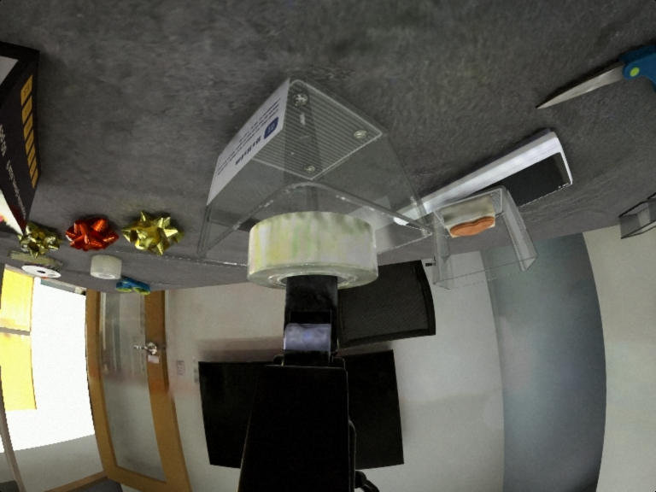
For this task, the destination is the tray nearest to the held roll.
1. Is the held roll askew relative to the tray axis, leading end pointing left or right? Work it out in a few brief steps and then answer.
Leading end at (312, 236)
10 mm back along its center line: (312, 259)
If it were straight, that would be at (314, 259)
The difference has a component of 1.9 px left
At about 2.39 px/mm, that's 1.9 / 2.39 = 0.8 mm
Its tail end leans asin(0.8 / 10) = 5° that way, so its leading end points right
Final answer: Right
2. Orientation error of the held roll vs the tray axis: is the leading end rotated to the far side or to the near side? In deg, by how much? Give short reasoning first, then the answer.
If it were straight, the held roll would be seen about 70° from end-on
It's seen about 70° from end-on
Its tail end leans 70 - 70 = 0°
Final answer: 0°
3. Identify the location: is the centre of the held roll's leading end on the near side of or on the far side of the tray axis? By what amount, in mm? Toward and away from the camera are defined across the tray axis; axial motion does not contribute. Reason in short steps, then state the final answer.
Leading end at (312, 236), tray at (314, 245)
Gap along the axis ≈ 5.5 mm
Pushed straight in, it lands at (311, 224)
Its miss has a component of 21.0 px to the near side
Scale that way ≈ 0.7 px/mm
Offset = 21.0 / 0.7 = 30.0 mm
Final answer: Near side, 30.0 mm
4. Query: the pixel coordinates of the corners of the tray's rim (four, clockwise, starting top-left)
(198, 258), (300, 181), (434, 233), (320, 272)
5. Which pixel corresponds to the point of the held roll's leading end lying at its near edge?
(309, 209)
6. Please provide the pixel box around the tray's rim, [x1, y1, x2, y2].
[198, 181, 434, 272]
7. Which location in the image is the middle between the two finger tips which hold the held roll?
(315, 276)
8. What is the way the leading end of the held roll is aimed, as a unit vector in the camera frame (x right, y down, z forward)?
[-0.03, -0.95, 0.31]
